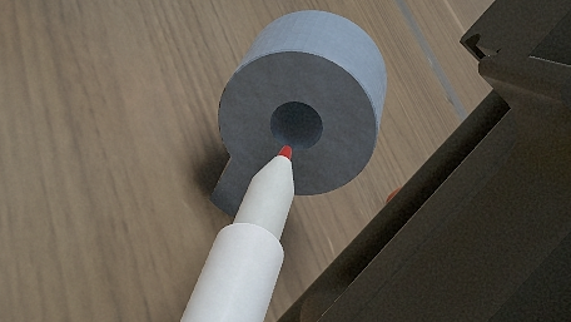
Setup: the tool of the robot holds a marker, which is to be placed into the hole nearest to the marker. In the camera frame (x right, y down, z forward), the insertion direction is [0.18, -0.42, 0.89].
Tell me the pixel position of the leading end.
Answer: (287, 147)
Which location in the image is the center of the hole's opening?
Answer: (296, 126)
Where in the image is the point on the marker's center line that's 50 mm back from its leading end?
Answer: (235, 286)
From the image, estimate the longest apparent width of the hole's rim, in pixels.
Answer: 54 px
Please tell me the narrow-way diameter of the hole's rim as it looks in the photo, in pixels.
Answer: 48 px
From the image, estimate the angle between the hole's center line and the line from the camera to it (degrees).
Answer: 27°
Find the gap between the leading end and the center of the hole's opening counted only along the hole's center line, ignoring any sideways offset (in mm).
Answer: 12.2 mm
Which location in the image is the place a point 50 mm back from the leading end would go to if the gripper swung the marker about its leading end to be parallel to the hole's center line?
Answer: (245, 255)
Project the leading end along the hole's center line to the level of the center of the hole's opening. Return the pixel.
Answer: (295, 126)
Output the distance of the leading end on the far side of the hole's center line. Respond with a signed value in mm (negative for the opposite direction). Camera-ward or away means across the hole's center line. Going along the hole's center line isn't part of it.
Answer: 0.3
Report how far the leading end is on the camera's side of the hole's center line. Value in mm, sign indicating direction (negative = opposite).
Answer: -0.3
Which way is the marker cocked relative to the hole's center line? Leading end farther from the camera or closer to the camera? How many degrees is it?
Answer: closer, 11°
